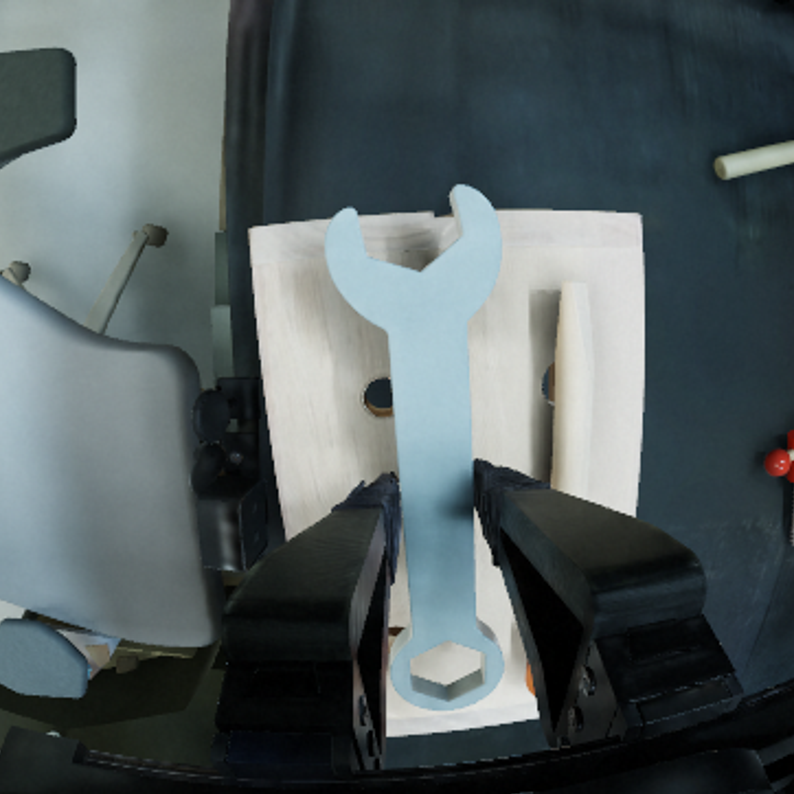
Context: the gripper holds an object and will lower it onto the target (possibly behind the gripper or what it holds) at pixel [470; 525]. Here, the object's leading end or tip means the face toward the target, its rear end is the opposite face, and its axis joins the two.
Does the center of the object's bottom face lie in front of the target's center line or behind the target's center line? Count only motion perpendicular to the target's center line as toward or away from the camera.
in front
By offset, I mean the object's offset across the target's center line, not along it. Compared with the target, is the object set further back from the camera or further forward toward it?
Further forward
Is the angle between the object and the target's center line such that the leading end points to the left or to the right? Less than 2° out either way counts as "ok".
ok
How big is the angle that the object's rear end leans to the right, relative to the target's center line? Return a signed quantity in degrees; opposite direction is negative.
-1
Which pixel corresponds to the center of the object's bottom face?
(438, 487)
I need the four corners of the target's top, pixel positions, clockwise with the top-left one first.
(246, 226), (643, 212), (608, 704), (328, 740)
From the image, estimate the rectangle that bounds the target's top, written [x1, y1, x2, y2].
[246, 212, 643, 740]
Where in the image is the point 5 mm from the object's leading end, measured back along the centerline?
(439, 493)
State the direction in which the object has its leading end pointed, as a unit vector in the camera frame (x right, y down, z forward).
[-0.05, -0.25, 0.97]
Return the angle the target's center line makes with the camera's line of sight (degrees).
28
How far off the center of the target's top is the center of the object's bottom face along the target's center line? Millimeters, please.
21 mm
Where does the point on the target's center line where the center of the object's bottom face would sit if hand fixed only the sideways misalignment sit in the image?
(481, 554)
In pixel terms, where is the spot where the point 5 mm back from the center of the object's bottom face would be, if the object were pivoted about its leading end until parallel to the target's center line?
(440, 493)
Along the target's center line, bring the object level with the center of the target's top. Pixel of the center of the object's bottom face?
(430, 463)
